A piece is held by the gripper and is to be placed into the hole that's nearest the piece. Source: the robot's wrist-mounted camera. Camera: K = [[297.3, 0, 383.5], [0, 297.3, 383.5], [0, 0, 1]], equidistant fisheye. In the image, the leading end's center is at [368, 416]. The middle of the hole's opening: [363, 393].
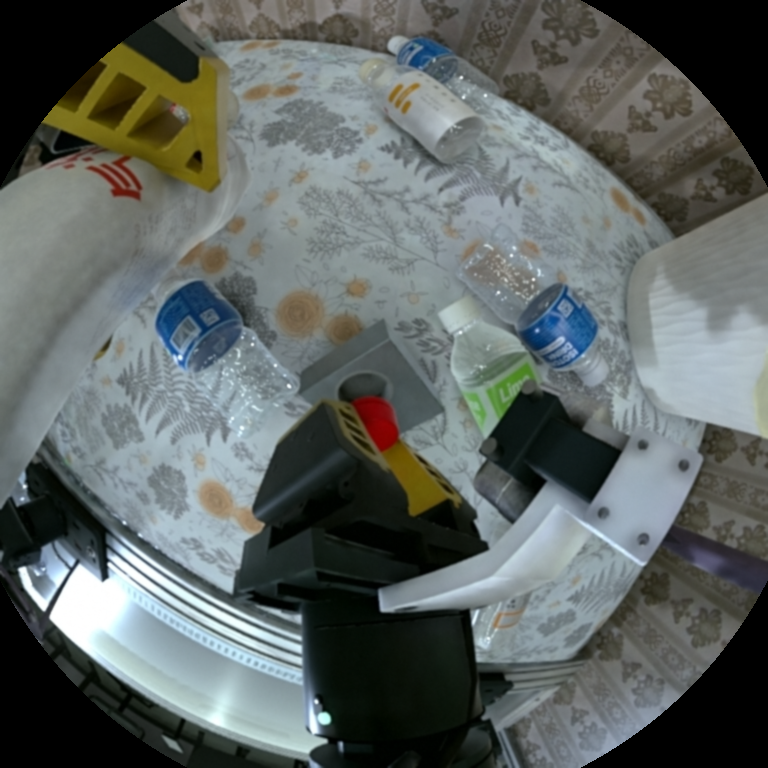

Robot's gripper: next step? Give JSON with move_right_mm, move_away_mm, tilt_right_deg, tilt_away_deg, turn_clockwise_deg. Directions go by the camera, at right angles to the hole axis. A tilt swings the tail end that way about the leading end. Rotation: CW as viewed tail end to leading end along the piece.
{"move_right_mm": -0.7, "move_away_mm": 0.5, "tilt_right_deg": 0, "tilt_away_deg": 4, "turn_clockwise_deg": 0}

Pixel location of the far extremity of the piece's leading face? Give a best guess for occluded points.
[371, 433]

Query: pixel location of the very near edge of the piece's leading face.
[365, 396]

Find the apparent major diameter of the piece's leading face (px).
53

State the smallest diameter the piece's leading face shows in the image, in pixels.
37

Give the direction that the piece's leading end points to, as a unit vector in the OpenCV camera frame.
[-0.14, -0.62, 0.77]

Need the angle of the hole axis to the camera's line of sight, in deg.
44

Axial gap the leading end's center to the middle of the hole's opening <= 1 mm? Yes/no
No

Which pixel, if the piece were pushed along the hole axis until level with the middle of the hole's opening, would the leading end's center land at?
[365, 392]

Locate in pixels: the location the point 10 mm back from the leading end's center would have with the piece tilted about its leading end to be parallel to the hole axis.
[370, 430]
